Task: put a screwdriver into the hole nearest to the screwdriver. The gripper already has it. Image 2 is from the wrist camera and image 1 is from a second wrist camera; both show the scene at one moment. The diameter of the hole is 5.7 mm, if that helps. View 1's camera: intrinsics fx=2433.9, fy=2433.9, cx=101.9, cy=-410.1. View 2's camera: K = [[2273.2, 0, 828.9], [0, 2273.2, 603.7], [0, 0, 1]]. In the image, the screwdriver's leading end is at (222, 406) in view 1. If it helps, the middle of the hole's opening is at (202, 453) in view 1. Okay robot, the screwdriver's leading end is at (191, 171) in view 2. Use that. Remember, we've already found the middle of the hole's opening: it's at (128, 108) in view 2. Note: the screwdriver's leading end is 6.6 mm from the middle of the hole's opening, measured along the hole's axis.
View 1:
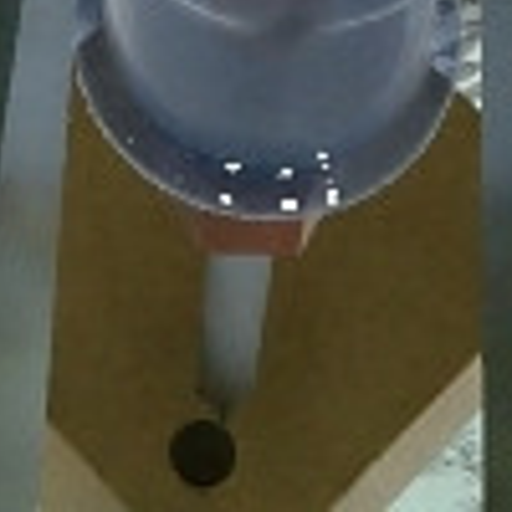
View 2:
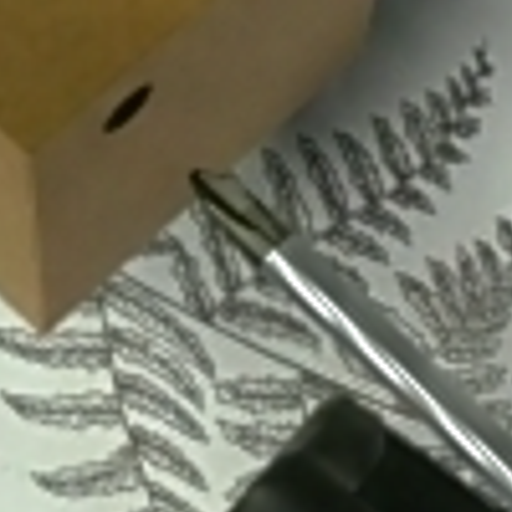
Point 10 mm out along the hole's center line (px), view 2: (218, 193)
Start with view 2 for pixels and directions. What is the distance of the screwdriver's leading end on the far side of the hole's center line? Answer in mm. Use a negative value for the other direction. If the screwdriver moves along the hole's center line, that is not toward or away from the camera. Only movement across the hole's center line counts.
+2.5
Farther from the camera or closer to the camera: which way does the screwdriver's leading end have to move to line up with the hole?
Closer
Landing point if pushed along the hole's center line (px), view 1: (218, 429)
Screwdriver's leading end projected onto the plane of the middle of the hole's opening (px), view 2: (132, 116)
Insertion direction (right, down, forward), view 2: [-0.72, -0.68, -0.10]
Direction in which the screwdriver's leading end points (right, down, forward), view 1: [0.01, 0.54, 0.84]
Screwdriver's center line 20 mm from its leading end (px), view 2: (367, 336)
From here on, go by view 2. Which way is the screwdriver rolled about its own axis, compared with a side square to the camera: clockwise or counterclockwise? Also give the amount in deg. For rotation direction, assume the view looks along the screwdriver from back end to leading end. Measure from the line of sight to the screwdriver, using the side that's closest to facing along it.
Unclear from this view: probably between 34.0° clockwise and 10.0° counterclockwise. I'd look again from closer, or from another side.
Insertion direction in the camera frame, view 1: [-0.01, 0.56, 0.83]
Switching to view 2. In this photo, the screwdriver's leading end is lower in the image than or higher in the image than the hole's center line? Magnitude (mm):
0.2 mm lower
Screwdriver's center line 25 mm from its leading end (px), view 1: (232, 322)
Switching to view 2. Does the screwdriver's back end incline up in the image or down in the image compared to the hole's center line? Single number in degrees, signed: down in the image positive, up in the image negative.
0.0
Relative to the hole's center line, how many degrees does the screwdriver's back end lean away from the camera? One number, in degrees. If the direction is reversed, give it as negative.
-2.2
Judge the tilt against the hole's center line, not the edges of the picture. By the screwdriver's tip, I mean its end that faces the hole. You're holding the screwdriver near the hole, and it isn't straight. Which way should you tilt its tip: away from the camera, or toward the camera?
toward
